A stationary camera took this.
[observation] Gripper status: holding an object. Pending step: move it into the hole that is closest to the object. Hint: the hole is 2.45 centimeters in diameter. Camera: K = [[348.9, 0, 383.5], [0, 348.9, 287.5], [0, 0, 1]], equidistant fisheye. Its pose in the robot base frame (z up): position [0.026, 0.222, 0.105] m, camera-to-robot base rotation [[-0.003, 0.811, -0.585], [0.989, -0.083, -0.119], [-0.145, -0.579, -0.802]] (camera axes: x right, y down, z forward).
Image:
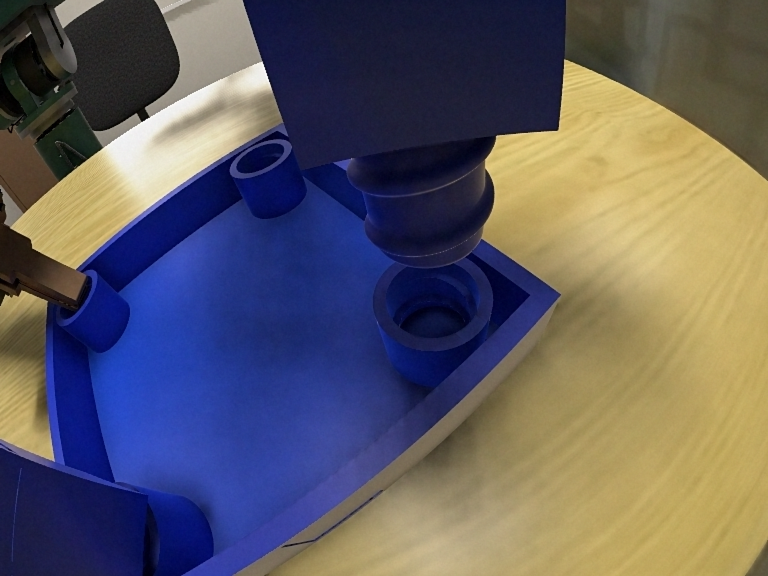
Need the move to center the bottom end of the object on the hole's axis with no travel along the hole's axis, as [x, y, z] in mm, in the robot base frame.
[-5.3, 0.3, 0.0]
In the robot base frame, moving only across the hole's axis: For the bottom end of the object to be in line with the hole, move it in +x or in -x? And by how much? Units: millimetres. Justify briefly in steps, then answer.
Move right ≈ 0.1 mm, along [0.03, 1.00, 0.00]
Move away from the camera ≈ 5.3 mm, along [-1.00, 0.03, 0.00]
x: 0.1 × 0.03 + 5.3 × -1.0 = -5.3 mm
Answer: 5.3 mm -x
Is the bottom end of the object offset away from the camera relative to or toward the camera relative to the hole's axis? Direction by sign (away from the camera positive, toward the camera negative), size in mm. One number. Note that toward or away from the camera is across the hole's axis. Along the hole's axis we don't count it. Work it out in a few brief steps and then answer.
Leading end at (427, 229), hole at (432, 296)
Gap along the axis ≈ 29.6 mm
Pushed straight in, it lands at (433, 313)
Its miss has a component of 17.4 px toward the camera
Scale that way ≈ 3.3 px/mm
Offset = 17.4 / 3.3 = 5.3 mm
Answer: -5.3
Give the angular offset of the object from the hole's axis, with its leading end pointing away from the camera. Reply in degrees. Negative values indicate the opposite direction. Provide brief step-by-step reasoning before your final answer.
Leading end at (427, 229)
30 mm back along its center line: (406, 67)
If it were straight, that would be at (412, 70)
The difference has a component of 4.4 px away from the camera
At about 2.26 px/mm, that's 4.4 / 2.26 = 1.9 mm
Its back end leans asin(1.9 / 30) = 4° that way, so its leading end points toward the camera
Answer: -4
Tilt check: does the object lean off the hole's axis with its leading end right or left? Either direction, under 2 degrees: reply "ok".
ok
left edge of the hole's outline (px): (385, 298)
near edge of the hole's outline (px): (434, 338)
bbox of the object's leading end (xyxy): [373, 197, 483, 270]
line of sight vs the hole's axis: 34 degrees
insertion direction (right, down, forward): [0.14, 0.58, 0.80]
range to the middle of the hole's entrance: 9.1 cm
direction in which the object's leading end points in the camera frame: [0.16, 0.63, 0.76]
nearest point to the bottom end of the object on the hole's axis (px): (426, 210)
